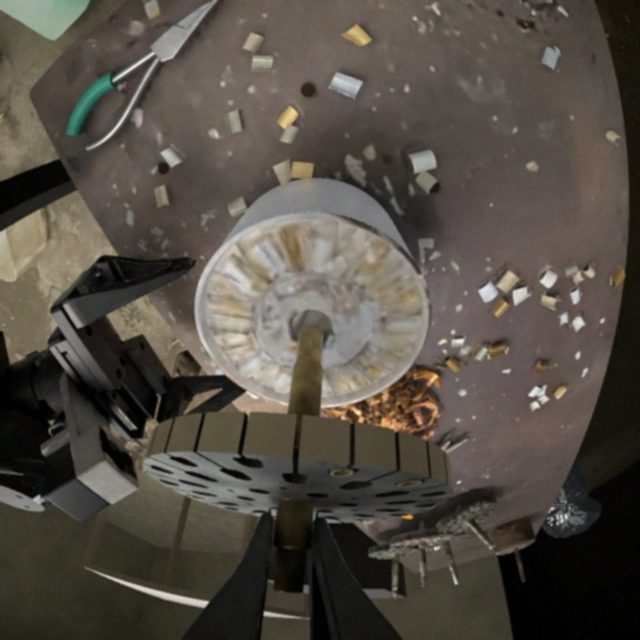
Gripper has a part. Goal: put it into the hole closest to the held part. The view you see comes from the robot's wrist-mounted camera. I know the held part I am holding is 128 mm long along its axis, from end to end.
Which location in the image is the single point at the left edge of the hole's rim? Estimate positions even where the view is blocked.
(288, 327)
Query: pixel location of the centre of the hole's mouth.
(311, 329)
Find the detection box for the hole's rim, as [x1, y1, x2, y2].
[289, 310, 334, 346]
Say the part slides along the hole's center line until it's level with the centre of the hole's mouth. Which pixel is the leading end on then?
(311, 333)
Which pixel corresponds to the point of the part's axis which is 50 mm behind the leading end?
(303, 418)
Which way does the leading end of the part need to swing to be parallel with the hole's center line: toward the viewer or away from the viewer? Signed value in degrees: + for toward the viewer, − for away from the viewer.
-13
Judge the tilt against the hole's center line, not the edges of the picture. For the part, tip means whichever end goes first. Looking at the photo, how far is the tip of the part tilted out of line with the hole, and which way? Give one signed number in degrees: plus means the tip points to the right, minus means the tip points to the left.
2°
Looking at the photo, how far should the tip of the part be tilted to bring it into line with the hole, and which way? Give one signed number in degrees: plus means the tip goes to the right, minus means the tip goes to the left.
-2°
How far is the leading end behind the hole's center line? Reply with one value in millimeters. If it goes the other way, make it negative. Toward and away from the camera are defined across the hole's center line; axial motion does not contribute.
2.6
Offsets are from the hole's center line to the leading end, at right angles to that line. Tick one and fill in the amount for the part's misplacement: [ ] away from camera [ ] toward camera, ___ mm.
Away from camera, 2.6 mm
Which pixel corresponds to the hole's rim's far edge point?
(310, 346)
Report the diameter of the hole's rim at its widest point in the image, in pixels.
46 px
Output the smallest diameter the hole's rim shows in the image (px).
36 px
